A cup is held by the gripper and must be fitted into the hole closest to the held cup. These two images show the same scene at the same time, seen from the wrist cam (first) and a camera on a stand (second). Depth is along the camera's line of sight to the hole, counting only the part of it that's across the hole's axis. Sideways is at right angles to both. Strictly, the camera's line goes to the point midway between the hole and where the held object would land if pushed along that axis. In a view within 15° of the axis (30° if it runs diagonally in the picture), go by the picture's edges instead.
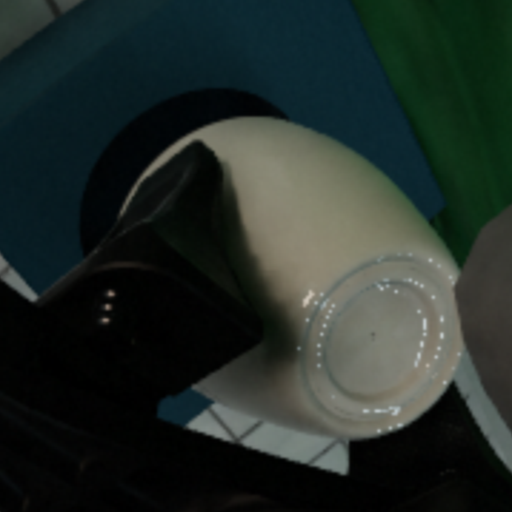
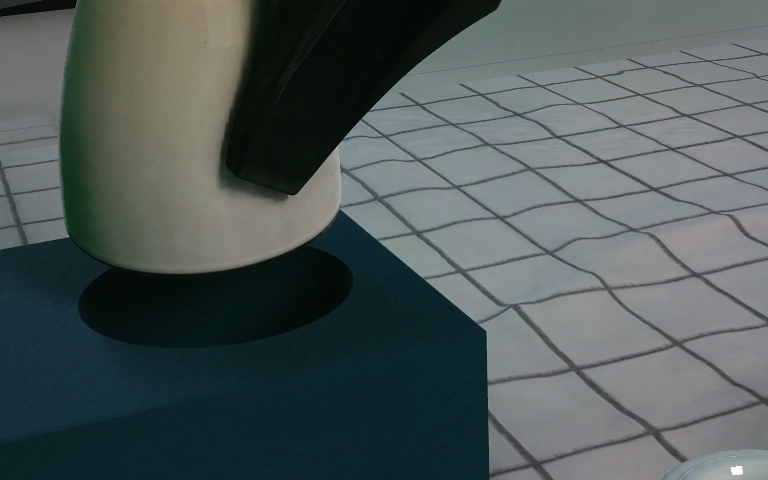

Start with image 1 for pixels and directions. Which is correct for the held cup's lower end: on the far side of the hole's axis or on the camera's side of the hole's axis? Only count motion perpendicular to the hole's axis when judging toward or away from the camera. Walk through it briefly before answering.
Image 1: leading end at (244, 250), hole at (203, 211)
Image 2: leading end at (204, 205), hole at (217, 288)
Let g be the gap along the axis, d the offset away from image 1's camera, and s the offset downward in image 1
s ≈ 0.2 mm
In image 1 it looks 15.6 mm out along the axis: 0.54 g + 0.84 d = 15.6
In image 2 it looks 23.3 mm out along the axis: 0.92 g + 0.36 d + 0.15 s = 23.3
Solving: g = 24.1 mm, d = 3.1 mm
=> far side
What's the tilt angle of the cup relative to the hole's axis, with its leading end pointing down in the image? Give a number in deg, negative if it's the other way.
4
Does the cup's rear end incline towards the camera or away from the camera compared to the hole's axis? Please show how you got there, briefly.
If it were straight, the cup would be seen about 37° from end-on
It's seen about 26° from end-on
Its rear end leans 37 - 26 = 11° towards the camera, so its leading end points away from the camera
=> towards
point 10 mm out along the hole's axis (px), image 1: (216, 223)
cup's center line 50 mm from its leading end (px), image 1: (326, 305)
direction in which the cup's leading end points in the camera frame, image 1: [-0.44, -0.09, 0.89]
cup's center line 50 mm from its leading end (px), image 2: (189, 37)
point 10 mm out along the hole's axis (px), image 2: (213, 255)
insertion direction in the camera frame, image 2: [0.05, 0.93, 0.36]
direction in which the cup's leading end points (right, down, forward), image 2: [0.00, 0.84, 0.54]
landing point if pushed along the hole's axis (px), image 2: (212, 284)
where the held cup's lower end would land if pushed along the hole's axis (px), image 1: (209, 217)
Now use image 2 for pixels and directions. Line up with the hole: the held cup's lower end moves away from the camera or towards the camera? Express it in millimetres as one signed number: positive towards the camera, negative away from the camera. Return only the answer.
3.0
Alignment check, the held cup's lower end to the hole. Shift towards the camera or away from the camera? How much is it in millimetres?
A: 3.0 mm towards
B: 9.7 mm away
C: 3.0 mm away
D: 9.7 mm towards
A
